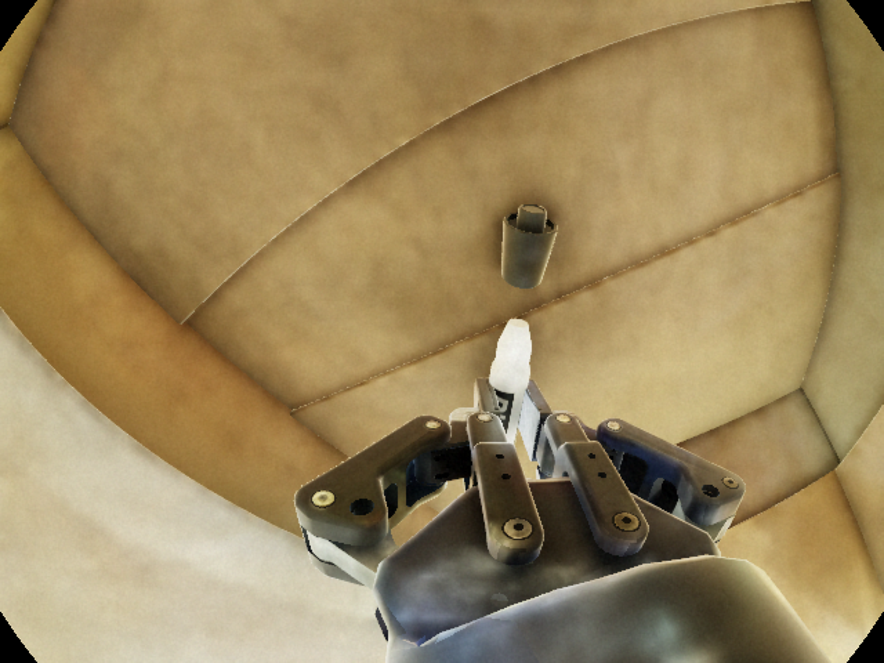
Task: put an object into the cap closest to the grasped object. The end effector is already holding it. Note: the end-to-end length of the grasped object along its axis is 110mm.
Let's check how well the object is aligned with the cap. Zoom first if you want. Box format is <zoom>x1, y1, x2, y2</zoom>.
<zoom>490, 260, 690, 460</zoom>
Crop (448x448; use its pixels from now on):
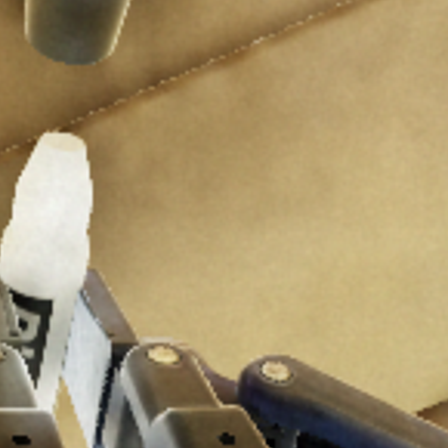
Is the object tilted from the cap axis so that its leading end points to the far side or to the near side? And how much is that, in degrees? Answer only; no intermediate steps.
15 degrees to the far side
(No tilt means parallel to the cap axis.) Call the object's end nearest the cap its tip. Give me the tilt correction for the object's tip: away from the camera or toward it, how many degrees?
Toward the camera, 15°
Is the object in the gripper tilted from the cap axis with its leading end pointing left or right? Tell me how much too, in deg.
3 degrees left
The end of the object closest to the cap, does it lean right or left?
It leans left.
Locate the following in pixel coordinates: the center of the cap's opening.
(69, 38)
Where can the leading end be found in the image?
(62, 141)
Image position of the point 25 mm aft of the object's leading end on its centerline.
(43, 258)
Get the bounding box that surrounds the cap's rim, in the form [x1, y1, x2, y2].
[26, 15, 112, 63]
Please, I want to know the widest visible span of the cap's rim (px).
87
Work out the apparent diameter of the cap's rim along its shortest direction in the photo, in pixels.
45
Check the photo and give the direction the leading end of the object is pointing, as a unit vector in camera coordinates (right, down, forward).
[0.05, -0.90, -0.44]
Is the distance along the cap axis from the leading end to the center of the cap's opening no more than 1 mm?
no
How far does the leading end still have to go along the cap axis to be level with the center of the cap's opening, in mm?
20.0 mm
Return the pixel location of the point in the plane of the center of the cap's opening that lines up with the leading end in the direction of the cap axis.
(81, 49)
